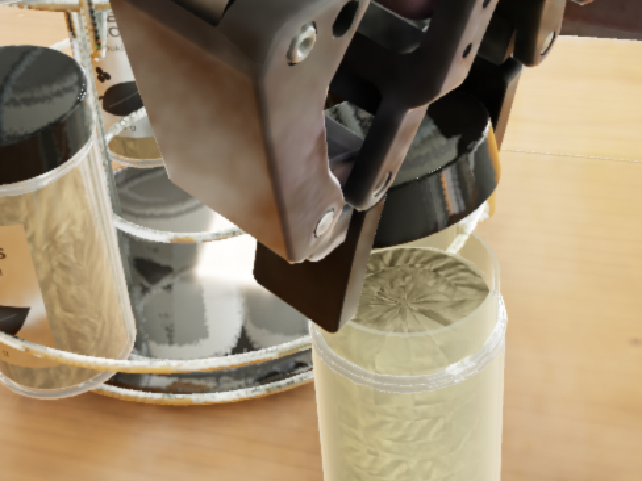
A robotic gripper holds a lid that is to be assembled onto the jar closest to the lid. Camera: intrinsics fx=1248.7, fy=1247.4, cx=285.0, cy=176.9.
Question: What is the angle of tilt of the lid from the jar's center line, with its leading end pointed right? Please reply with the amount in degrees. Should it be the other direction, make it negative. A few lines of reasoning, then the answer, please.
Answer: Leading end at (392, 189)
10 mm back along its center line: (380, 147)
If it were straight, that would be at (390, 150)
The difference has a component of 10.1 px left
At about 5.0 px/mm, that's 10.1 / 5.0 = 2.0 mm
Its top leans asin(2.0 / 10) = 12° that way, so its leading end points right
Final answer: 12
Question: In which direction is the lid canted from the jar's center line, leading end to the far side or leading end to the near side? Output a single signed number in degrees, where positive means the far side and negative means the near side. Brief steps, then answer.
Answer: If it were straight, the lid would be seen about 52° from end-on
It's seen about 62° from end-on
Its top leans 62 - 52 = 10° to the far side, so its leading end points to the near side
Final answer: -10
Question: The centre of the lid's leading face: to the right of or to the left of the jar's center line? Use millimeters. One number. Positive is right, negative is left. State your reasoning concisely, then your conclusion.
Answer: Leading end at (392, 189), jar at (405, 271)
Gap along the axis ≈ 21.9 mm
Pushed straight on, it lands at (395, 269)
Its miss has a component of 10.0 px left
Scale that way ≈ 4.67 px/mm
Offset = 10.0 / 4.67 = 2.1 mm
Final answer: -2.1
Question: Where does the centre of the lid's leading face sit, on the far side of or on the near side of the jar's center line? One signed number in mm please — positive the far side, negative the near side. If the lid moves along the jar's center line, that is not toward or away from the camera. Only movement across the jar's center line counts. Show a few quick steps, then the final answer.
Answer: Leading end at (392, 189), jar at (405, 271)
Gap along the axis ≈ 21.9 mm
Pushed straight on, it lands at (395, 269)
Its miss has a component of 1.8 px to the far side
Scale that way ≈ 3.1 px/mm
Offset = 1.8 / 3.1 = 0.6 mm
Final answer: 0.6
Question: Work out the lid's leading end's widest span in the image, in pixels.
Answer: 221 px
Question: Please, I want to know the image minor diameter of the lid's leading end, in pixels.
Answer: 105 px
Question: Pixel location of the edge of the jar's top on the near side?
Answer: (407, 337)
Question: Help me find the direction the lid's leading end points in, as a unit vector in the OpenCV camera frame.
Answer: [0.27, 0.85, 0.45]
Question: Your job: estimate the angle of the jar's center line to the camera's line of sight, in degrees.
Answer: 48°
